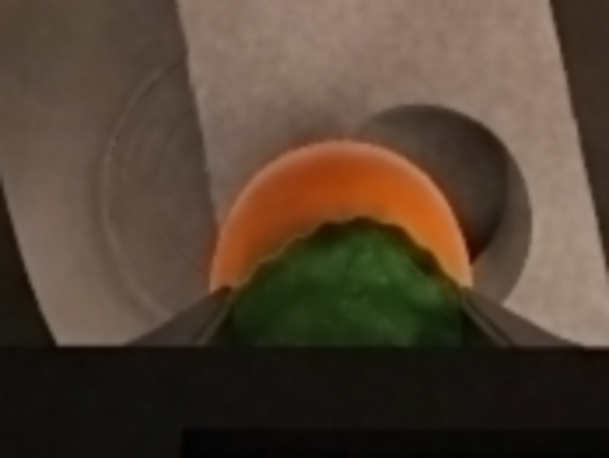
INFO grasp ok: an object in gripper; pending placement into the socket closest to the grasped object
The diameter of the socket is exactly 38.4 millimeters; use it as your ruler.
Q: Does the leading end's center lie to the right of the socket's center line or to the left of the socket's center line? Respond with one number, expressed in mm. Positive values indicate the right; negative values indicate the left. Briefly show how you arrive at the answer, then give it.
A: Leading end at (341, 265), socket at (419, 221)
Gap along the axis ≈ 19.7 mm
Pushed straight in, it lands at (340, 224)
Its miss has a component of 79.0 px to the left
Scale that way ≈ 5.93 px/mm
Offset = 79.0 / 5.93 = 13.3 mm
Final answer: -13.3
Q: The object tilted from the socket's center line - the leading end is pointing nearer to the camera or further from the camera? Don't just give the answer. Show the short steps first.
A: Leading end at (341, 265)
30 mm back along its center line: (340, 333)
If it were straight, that would be at (343, 347)
The difference has a component of 14.1 px nearer to the camera
At about 8.39 px/mm, that's 14.1 / 8.39 = 1.7 mm
Its back end leans asin(1.7 / 30) = 3° that way, so its leading end points further from the camera
Final answer: further
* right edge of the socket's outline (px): (531, 204)
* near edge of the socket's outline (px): (402, 105)
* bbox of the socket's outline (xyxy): [306, 104, 531, 340]
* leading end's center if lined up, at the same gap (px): (429, 261)
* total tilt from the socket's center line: 3°
